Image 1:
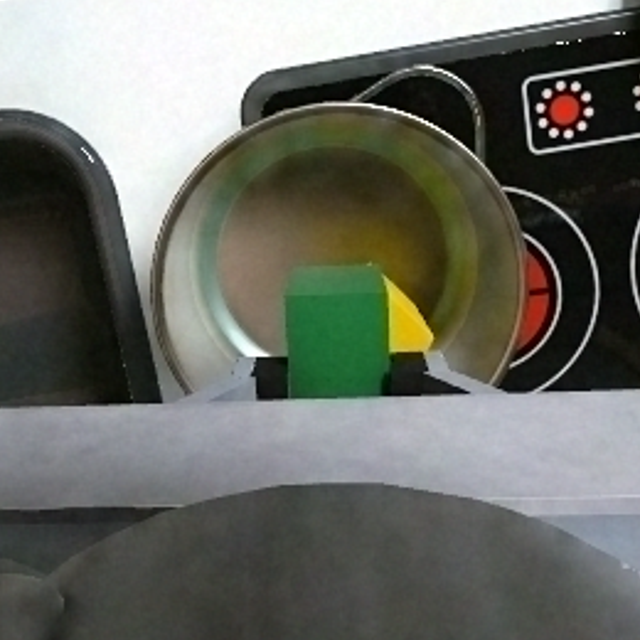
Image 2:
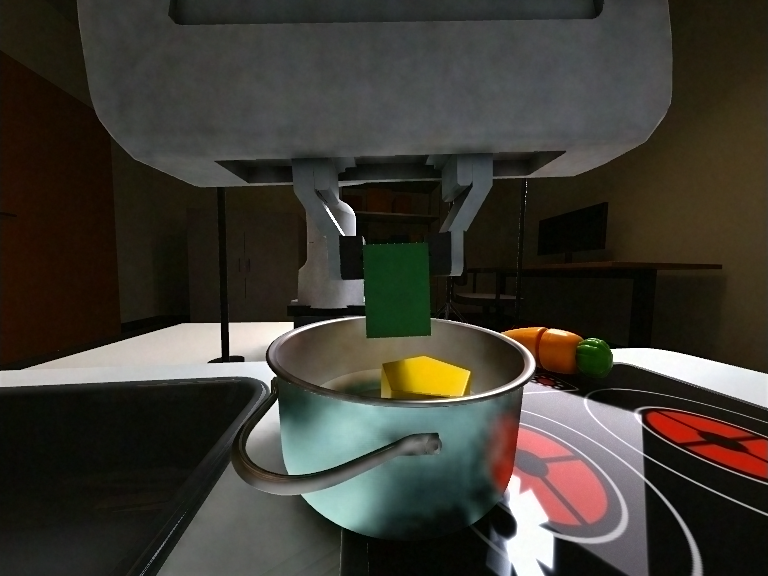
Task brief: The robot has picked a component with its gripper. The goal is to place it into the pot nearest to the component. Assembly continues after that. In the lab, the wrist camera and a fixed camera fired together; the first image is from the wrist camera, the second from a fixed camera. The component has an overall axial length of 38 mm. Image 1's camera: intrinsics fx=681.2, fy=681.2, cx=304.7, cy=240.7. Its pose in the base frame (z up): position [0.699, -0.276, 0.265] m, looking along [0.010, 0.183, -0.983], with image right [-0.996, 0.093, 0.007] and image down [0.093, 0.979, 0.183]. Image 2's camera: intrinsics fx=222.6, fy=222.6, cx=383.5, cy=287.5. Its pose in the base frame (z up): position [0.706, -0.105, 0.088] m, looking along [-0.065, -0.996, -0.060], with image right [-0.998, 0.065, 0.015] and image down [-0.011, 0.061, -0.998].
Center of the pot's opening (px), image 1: [340, 295]
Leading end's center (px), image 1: [338, 324]
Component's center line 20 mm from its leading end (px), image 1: [338, 344]
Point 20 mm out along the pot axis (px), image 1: [344, 313]
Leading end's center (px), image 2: [395, 327]
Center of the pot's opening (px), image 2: [396, 336]
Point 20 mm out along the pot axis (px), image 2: [397, 298]
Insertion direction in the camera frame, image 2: [-0.02, 1.00, 0.06]
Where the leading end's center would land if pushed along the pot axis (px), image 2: [395, 340]
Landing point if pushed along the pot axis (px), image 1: [337, 318]
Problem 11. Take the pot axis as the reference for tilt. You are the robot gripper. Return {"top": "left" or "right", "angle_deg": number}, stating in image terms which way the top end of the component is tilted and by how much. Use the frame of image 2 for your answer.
{"top": "left", "angle_deg": 3}
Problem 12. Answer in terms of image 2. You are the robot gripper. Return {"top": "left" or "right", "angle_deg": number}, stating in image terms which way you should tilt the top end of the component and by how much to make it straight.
{"top": "right", "angle_deg": 3}
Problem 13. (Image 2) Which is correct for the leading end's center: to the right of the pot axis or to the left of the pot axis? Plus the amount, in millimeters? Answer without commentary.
0.7 mm left
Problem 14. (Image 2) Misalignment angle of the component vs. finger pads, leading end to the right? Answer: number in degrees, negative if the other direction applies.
0
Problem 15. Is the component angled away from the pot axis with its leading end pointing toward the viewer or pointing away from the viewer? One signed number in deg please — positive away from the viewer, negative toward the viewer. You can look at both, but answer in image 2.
-1
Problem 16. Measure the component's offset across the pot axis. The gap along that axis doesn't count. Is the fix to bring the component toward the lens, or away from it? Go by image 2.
Away from the lens, 7.4 mm.
